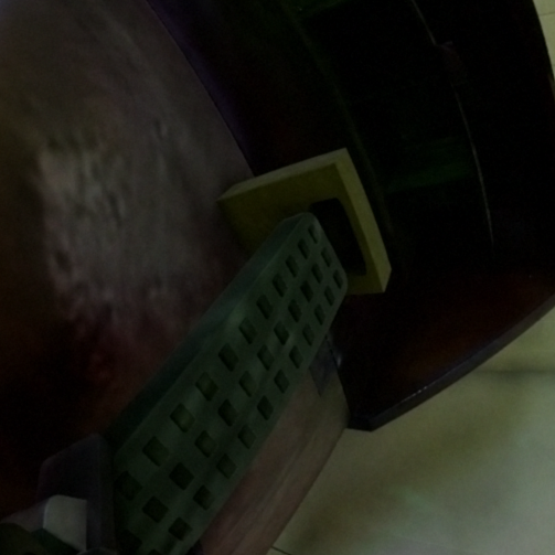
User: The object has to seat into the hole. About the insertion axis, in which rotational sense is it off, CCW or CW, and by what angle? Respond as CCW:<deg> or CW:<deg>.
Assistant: CCW:6
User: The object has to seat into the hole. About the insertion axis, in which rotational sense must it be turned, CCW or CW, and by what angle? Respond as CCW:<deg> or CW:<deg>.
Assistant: CW:6
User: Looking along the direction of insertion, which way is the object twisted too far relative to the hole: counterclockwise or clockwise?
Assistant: counterclockwise
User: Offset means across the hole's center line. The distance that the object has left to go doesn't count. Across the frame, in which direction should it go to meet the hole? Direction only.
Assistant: right
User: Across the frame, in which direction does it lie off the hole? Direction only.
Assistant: left
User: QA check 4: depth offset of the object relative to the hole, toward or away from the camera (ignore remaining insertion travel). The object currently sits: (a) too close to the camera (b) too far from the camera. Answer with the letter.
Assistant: b
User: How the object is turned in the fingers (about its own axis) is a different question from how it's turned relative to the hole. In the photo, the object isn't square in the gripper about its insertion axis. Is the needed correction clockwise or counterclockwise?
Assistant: Clockwise
